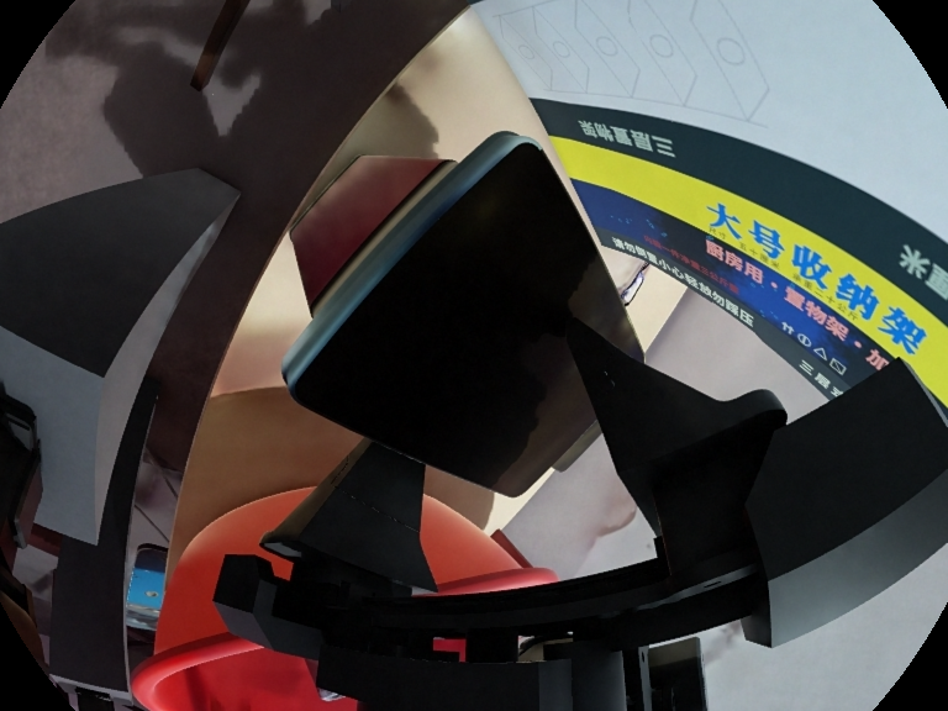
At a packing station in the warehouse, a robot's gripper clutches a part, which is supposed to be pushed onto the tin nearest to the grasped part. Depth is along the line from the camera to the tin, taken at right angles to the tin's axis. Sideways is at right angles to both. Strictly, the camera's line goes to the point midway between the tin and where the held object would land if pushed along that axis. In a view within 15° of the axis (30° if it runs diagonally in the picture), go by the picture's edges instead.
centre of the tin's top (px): (472, 319)
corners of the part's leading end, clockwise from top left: (507, 118), (634, 349), (504, 488), (269, 373)
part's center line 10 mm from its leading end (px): (524, 373)
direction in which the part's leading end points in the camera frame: [-0.47, -0.49, 0.74]
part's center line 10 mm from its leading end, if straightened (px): (524, 373)
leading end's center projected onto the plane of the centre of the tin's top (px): (449, 306)
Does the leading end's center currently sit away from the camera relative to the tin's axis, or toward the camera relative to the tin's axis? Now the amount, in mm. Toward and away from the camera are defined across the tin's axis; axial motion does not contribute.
toward, 15.2 mm
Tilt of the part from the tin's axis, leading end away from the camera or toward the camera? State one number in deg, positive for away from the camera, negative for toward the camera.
1
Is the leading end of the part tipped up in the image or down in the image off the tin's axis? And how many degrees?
up, 1°
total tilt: 1°
